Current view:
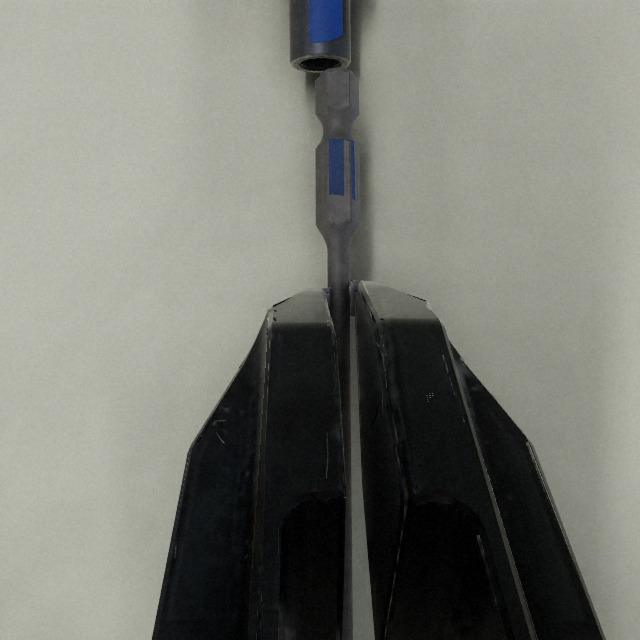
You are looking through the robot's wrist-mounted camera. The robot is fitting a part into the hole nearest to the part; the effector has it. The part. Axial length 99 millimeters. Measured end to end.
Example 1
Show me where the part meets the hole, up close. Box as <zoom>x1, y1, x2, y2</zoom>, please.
<zoom>220, 0, 480, 260</zoom>
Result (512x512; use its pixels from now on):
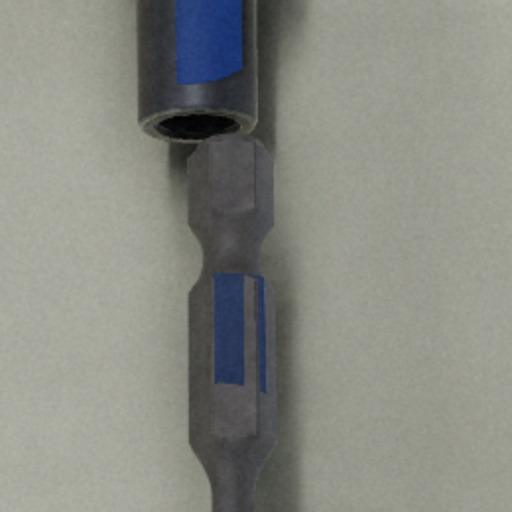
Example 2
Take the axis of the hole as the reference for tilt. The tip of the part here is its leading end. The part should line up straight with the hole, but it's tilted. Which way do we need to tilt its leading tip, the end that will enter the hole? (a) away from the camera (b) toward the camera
b
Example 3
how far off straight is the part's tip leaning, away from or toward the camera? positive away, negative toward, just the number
+13.4°
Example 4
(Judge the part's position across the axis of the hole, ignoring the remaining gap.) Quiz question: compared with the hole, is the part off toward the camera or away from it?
Toward it
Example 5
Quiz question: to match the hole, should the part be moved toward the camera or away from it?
Away from it
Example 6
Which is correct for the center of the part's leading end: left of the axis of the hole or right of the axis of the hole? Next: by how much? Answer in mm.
2.7 mm right
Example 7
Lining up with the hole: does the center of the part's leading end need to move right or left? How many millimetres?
2.7 mm left
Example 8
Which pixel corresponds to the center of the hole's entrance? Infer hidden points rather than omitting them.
x=198, y=127
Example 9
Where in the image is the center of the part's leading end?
x=230, y=148
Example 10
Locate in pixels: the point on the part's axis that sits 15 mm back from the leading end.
x=231, y=321
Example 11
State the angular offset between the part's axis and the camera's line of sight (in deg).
61.6
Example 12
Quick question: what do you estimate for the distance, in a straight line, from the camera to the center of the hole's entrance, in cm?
12.6 cm
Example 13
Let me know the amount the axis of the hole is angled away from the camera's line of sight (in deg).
74.2
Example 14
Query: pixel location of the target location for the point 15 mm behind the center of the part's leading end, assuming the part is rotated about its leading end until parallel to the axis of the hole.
x=232, y=332
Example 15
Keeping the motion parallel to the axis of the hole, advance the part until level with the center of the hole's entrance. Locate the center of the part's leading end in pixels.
x=230, y=109
